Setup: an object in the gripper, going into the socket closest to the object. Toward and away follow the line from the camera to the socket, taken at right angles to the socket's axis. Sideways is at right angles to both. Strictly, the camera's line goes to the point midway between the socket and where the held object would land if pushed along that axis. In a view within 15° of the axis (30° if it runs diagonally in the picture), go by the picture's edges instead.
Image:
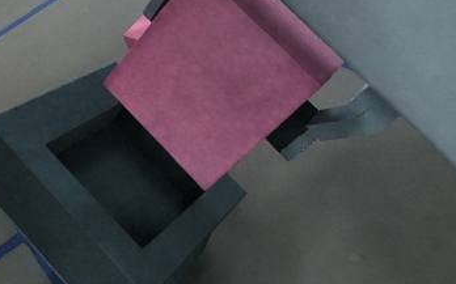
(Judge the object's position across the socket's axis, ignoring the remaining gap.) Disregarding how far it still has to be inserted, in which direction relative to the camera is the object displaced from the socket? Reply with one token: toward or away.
away

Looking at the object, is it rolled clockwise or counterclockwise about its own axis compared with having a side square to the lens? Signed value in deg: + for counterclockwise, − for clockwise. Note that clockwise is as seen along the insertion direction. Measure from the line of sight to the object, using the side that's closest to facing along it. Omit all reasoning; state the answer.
-7

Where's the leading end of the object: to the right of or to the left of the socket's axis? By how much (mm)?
3 mm right

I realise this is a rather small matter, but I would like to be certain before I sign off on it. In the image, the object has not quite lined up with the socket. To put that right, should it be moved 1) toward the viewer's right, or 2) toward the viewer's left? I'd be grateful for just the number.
2

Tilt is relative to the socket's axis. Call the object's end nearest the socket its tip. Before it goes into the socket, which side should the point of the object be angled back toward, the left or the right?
It should be angled back toward the right.

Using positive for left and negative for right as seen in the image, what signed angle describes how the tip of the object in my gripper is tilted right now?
3°

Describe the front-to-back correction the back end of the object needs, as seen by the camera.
Leaning toward the camera

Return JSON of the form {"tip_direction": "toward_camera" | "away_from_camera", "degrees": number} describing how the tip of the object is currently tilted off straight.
{"tip_direction": "toward_camera", "degrees": 12}
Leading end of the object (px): [181, 120]
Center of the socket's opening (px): [134, 165]
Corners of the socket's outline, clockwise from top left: [44, 144], [128, 97], [213, 184], [143, 251]
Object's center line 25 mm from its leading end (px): [219, 80]
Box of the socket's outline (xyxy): [44, 97, 213, 251]
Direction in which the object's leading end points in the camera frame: [-0.57, 0.65, 0.50]
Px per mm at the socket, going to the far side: 1.5

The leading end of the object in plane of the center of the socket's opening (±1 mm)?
No
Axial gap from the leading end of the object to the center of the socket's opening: 35 mm
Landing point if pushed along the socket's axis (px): [144, 165]
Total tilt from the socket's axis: 12°
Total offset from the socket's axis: 6 mm
